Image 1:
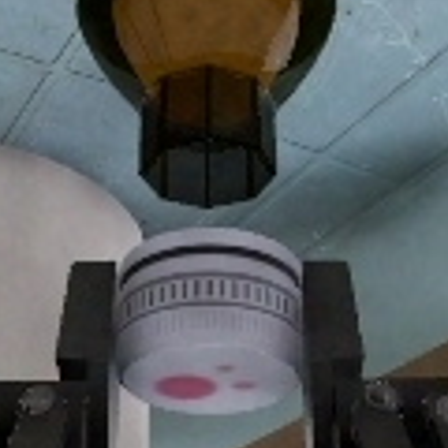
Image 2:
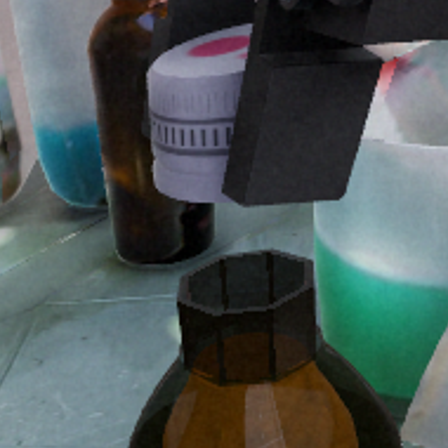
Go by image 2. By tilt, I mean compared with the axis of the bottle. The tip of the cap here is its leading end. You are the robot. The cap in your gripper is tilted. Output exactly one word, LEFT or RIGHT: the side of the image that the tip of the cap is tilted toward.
LEFT
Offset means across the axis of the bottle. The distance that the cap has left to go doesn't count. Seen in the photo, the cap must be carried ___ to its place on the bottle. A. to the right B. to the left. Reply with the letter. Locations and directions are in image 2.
B
